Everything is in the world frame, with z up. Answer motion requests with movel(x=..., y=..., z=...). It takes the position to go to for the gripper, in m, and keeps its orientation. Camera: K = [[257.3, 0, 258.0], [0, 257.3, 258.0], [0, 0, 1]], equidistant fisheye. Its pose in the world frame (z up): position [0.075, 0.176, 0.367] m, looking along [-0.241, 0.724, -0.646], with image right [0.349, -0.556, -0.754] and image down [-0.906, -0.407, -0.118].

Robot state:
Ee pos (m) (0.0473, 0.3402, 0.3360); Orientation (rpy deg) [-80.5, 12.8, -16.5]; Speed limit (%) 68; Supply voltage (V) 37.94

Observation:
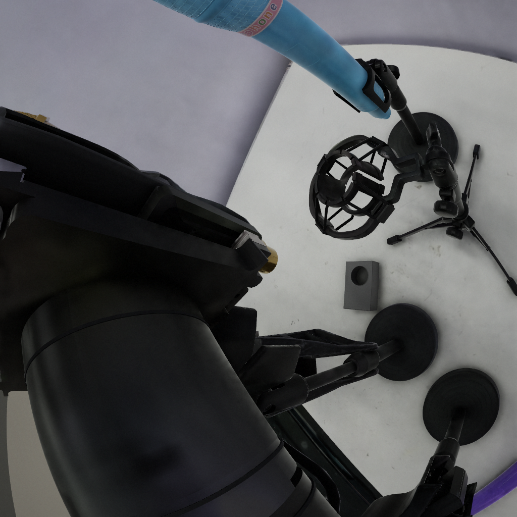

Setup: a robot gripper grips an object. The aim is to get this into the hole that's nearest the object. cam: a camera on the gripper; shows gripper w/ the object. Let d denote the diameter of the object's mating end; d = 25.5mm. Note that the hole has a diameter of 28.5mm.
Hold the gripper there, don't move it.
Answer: movel(x=0.0473, y=0.3402, z=0.3360)
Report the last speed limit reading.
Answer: 68%
